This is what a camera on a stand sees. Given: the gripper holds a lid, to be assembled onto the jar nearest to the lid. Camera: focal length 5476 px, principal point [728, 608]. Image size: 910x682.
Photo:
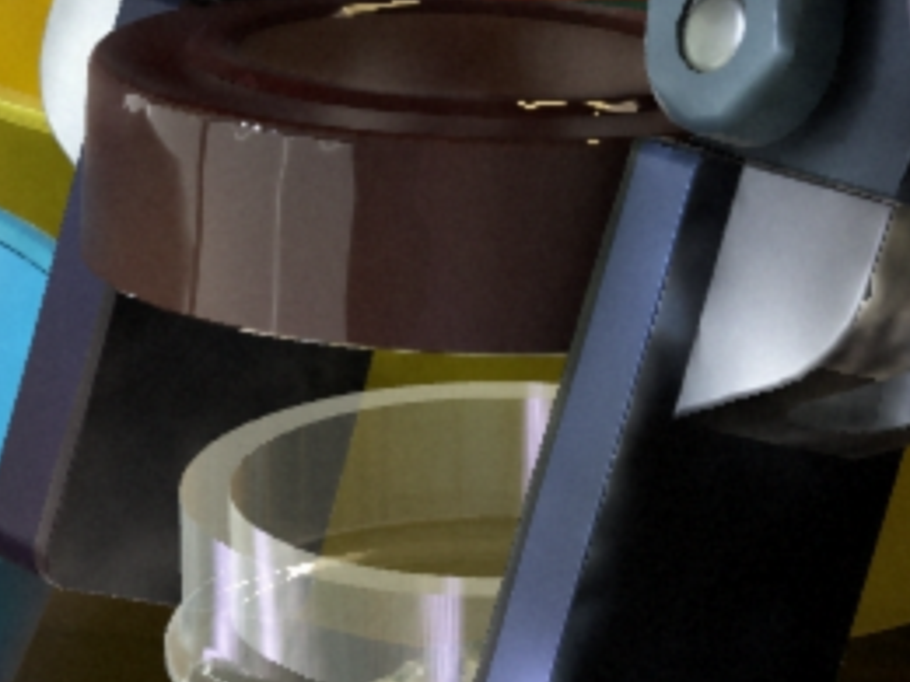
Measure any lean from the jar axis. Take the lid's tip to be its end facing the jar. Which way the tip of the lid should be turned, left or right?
It should be turned to the right.

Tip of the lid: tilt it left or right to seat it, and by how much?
Right by 3°

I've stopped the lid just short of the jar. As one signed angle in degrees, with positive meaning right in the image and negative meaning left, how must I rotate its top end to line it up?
-3°

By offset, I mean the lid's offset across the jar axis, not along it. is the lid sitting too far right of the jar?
no

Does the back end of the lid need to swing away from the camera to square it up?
No

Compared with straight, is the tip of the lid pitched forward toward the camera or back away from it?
The tip is pitched forward toward the camera.
